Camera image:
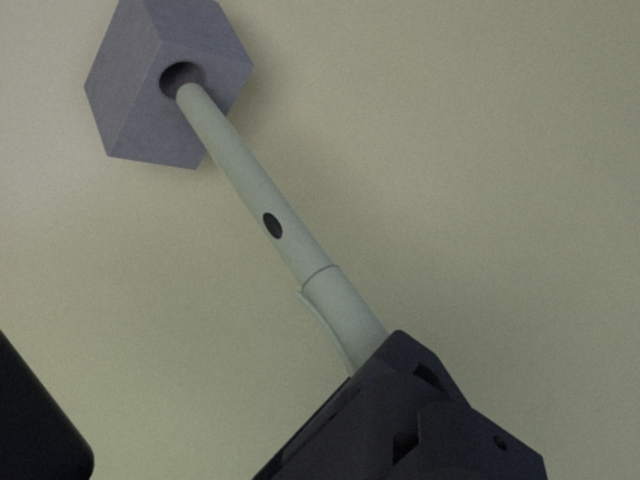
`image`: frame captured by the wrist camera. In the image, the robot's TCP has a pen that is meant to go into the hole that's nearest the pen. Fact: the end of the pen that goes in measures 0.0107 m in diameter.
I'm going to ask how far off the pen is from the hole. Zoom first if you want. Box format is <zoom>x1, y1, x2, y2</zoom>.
<zoom>110, 30, 250, 170</zoom>
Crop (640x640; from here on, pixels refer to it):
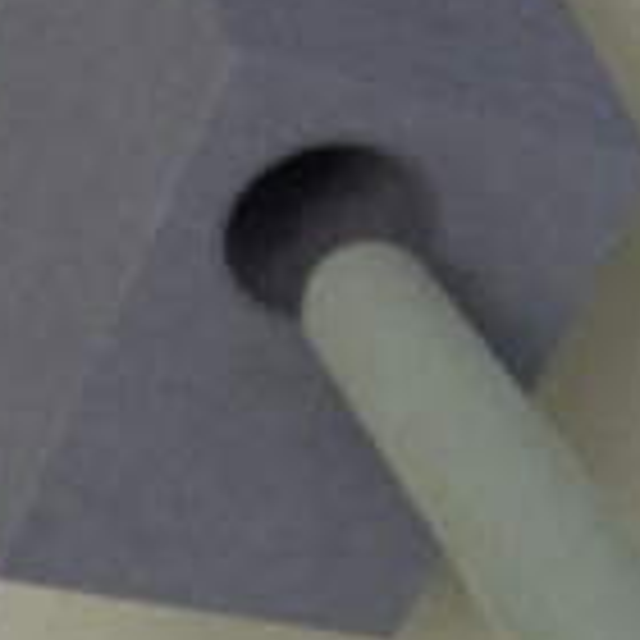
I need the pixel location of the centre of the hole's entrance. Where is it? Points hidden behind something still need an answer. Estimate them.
[326, 231]
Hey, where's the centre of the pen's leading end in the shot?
[351, 281]
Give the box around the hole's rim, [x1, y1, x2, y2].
[223, 143, 428, 316]
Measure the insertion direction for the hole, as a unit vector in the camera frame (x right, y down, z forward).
[-0.39, -0.72, 0.57]
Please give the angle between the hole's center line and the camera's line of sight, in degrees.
40°
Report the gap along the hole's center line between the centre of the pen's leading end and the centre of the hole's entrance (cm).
0.29 cm
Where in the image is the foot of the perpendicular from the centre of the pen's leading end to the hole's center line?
[338, 255]
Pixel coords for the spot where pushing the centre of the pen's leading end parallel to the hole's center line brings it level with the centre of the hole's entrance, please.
[339, 257]
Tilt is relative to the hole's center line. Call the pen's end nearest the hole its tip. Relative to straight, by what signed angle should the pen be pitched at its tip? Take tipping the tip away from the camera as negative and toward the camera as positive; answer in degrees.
-8°
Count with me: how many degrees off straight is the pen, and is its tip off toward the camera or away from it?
8 degrees, toward the camera.
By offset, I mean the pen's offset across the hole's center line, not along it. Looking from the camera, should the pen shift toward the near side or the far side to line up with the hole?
Near side
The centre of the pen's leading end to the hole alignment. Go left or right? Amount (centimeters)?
Left, 0.01 cm
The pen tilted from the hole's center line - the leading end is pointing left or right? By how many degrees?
Left, 8°
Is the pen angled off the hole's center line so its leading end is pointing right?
No
